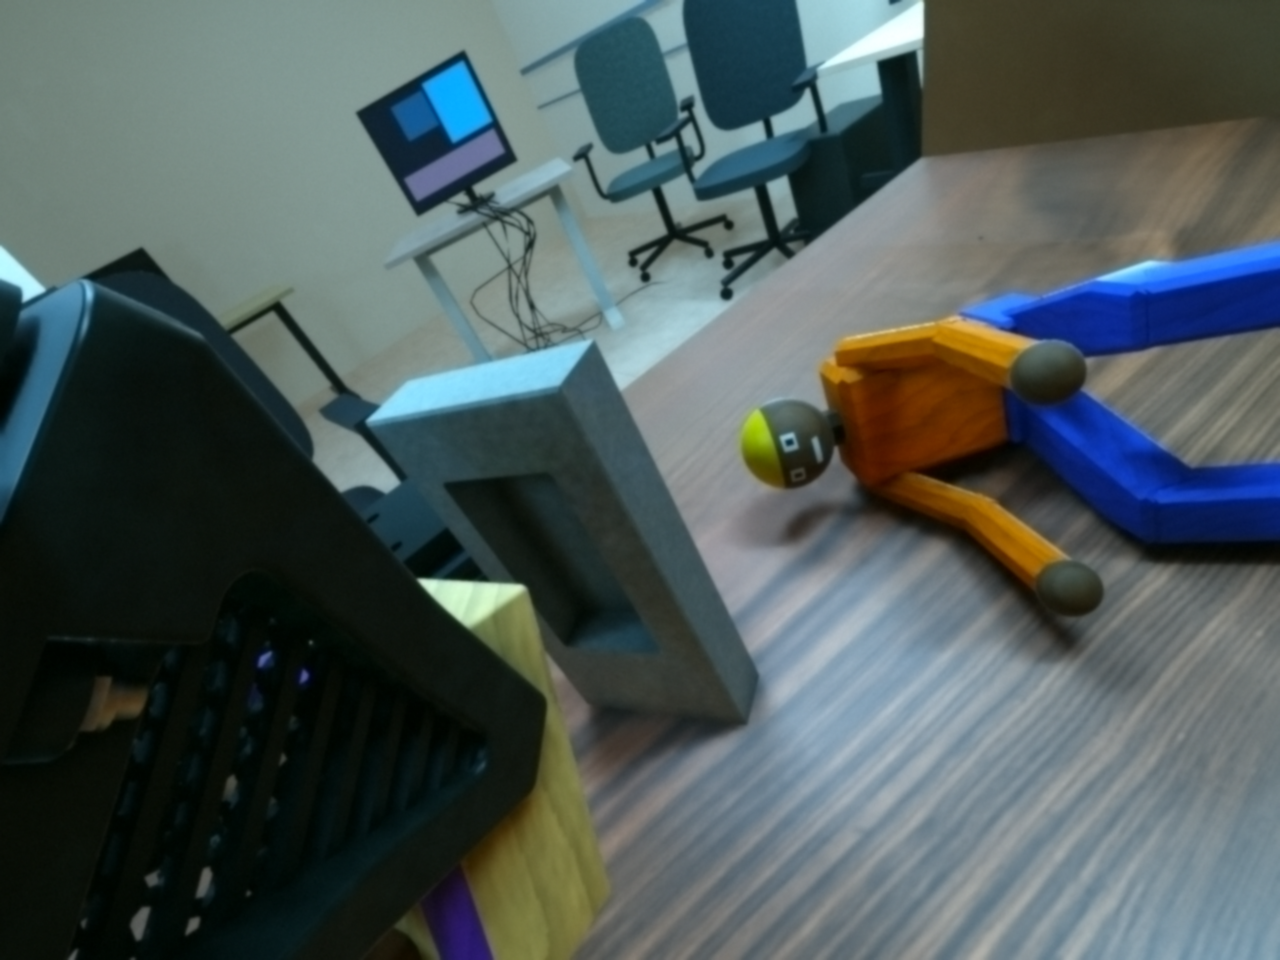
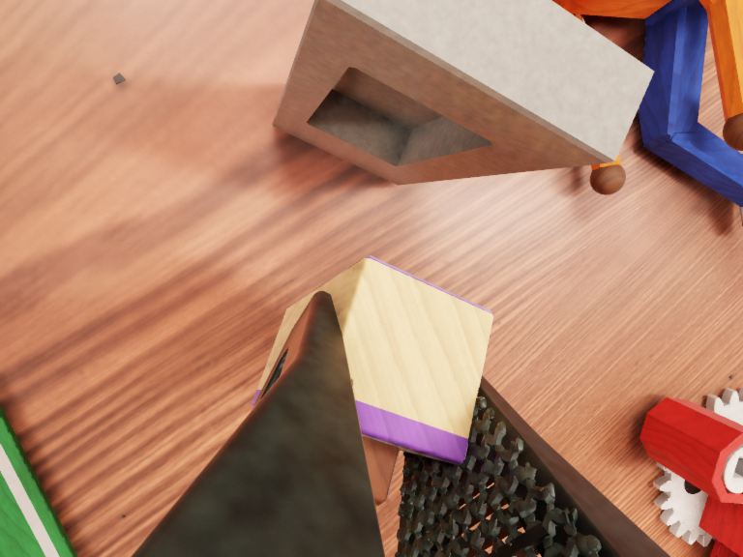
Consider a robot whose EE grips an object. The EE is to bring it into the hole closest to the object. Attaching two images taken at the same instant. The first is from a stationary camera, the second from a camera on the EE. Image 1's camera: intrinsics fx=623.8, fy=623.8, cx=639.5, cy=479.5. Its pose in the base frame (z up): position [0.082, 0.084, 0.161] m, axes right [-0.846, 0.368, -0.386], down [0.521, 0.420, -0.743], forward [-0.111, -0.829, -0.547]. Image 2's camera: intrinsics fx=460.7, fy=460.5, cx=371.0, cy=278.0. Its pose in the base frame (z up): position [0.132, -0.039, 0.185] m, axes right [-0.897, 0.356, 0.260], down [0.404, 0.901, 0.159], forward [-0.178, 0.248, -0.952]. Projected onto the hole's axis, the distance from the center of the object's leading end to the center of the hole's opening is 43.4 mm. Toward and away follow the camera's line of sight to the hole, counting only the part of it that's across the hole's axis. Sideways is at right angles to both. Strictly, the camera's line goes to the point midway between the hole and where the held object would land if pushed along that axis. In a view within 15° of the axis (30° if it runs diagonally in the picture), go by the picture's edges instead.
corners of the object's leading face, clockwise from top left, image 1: [404, 575], [530, 581], [615, 891], [493, 846]
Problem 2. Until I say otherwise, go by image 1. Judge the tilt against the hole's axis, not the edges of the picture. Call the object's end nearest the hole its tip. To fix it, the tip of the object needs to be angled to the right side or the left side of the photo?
It needs to be angled to the left side.
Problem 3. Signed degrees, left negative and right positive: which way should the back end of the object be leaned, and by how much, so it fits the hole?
+18°
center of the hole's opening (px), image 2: [380, 131]
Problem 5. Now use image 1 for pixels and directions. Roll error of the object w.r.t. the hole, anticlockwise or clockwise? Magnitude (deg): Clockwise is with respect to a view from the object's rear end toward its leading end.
0°
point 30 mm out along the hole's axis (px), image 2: [336, 238]
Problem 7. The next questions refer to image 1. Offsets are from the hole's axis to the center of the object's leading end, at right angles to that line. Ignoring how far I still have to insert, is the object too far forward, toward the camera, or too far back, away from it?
It's too far forward.
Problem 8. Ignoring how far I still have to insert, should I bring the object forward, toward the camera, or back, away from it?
I should bring it back.
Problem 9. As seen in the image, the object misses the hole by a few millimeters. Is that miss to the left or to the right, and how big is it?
To the right, 6.6 mm
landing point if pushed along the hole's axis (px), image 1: [597, 558]
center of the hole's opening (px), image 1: [558, 573]
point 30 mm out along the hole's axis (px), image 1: [500, 679]
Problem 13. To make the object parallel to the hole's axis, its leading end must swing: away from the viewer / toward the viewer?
toward
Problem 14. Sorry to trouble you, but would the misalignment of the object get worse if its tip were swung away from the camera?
Yes
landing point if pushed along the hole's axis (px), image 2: [436, 153]
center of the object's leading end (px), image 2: [371, 308]
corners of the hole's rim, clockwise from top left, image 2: [350, 65], [495, 144], [396, 166], [305, 122]
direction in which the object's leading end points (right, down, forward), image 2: [0.28, -0.90, 0.34]
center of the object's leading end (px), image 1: [509, 732]
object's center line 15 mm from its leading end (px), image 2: [355, 363]
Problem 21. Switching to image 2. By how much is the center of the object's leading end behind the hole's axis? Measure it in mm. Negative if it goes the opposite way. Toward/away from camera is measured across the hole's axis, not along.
-1.4
